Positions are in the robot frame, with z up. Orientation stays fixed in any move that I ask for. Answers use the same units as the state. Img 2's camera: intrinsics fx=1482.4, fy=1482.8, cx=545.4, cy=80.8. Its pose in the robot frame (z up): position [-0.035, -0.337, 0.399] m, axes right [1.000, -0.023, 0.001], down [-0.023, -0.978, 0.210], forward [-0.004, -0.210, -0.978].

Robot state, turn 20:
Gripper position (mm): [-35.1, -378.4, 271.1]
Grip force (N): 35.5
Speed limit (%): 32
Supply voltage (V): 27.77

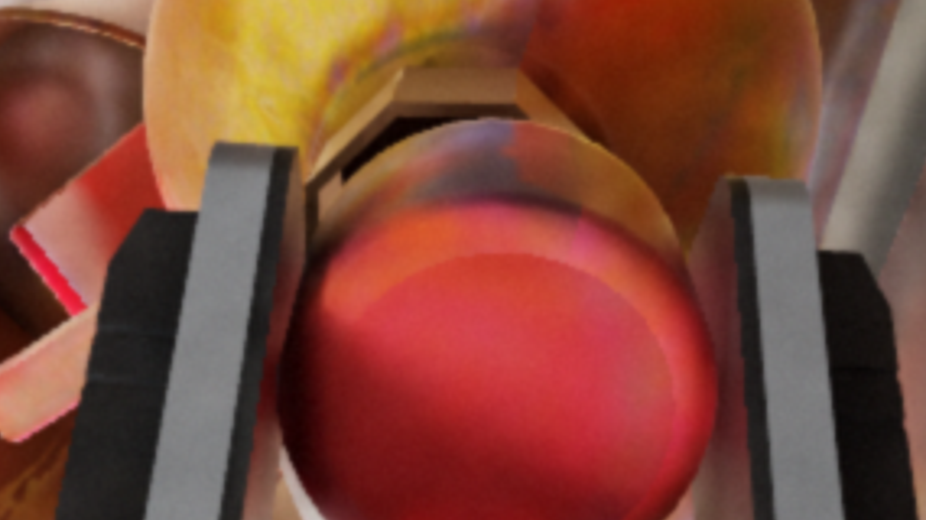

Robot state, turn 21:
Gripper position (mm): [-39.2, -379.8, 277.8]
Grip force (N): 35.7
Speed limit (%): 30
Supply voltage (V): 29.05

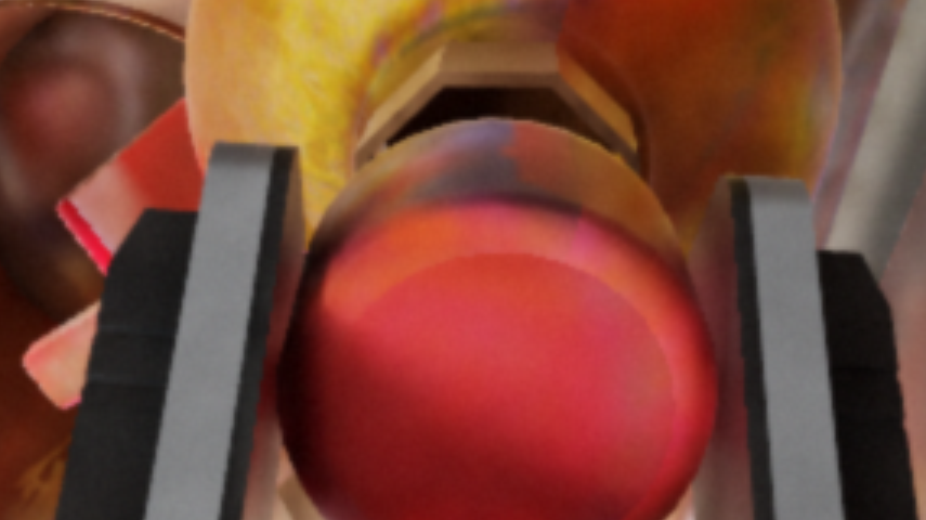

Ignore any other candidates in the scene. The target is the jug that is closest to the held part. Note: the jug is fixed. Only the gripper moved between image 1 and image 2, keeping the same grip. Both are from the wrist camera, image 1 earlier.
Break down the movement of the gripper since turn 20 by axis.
[-4.1, -1.4, 6.7]
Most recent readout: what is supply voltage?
29.05 V
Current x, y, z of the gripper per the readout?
[-39.2, -379.8, 277.8]
